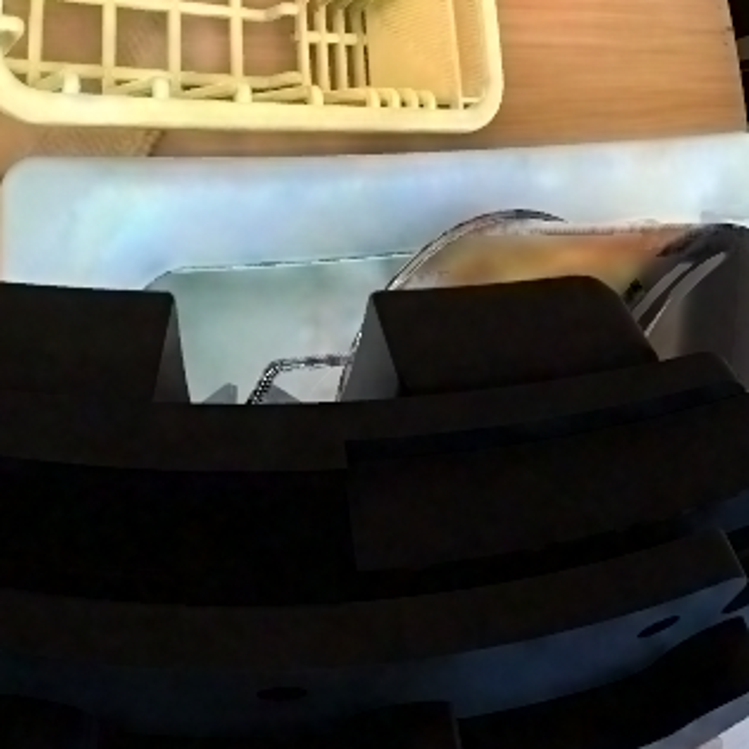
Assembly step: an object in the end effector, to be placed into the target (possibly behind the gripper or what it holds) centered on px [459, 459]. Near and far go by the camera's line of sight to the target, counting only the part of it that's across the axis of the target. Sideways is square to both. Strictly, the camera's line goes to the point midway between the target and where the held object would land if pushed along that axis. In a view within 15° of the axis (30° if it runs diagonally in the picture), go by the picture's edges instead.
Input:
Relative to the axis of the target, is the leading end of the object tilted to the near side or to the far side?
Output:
Near side

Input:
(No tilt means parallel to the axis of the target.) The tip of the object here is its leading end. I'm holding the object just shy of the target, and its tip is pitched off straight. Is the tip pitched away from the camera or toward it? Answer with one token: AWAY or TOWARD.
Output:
TOWARD

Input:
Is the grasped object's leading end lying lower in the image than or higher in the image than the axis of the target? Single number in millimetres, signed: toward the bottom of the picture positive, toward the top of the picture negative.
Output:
-20
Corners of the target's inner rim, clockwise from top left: (123, 263), (675, 212), (668, 549), (151, 694)
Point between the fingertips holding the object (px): (247, 398)
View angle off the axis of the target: 35.8°
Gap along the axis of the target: 17 mm
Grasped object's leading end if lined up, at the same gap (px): (493, 477)
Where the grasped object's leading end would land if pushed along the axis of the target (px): (467, 382)
